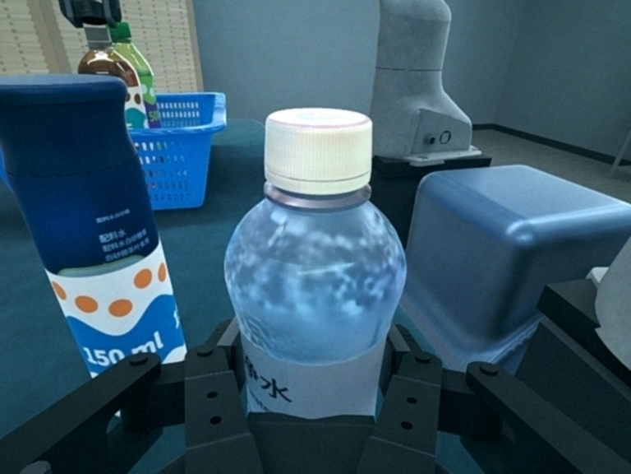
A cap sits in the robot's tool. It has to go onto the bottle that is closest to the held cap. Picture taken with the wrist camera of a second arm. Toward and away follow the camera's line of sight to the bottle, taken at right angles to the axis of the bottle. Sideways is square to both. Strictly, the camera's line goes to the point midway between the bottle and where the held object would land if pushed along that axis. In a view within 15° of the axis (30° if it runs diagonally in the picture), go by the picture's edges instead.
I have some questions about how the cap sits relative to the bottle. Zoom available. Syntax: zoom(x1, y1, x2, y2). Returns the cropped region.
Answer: zoom(40, 0, 140, 100)
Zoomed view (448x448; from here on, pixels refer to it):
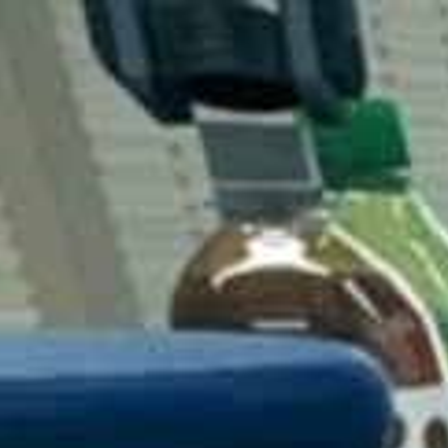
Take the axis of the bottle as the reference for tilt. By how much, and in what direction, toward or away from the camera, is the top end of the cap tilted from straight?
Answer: 15° away from the camera
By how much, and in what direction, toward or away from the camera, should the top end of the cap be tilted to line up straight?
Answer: 15° toward the camera
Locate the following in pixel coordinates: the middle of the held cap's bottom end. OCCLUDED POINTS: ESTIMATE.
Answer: (239, 93)
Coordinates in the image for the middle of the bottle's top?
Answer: (252, 123)
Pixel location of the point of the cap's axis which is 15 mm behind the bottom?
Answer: (224, 24)
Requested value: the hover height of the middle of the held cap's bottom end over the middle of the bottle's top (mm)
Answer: 6.3 mm
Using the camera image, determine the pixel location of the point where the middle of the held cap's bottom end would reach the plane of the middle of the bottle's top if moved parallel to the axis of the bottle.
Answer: (246, 123)
